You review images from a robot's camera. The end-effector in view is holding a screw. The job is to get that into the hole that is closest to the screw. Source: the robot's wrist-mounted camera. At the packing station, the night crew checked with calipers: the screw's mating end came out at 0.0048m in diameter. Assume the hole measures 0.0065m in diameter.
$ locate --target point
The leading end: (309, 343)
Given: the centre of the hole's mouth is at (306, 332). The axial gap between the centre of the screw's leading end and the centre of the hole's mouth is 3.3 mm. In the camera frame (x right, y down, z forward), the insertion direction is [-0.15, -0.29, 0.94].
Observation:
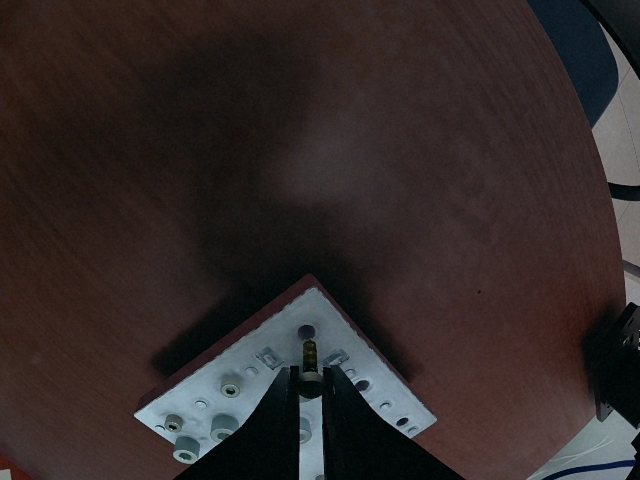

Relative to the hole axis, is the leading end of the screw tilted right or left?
Right
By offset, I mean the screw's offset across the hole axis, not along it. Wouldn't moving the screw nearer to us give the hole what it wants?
Yes
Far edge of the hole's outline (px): (307, 339)
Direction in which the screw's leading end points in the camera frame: [-0.05, -0.30, 0.95]
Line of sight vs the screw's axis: 36°
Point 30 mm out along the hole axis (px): (318, 387)
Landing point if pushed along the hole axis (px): (308, 338)
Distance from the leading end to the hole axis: 0.0028 m
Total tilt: 6°
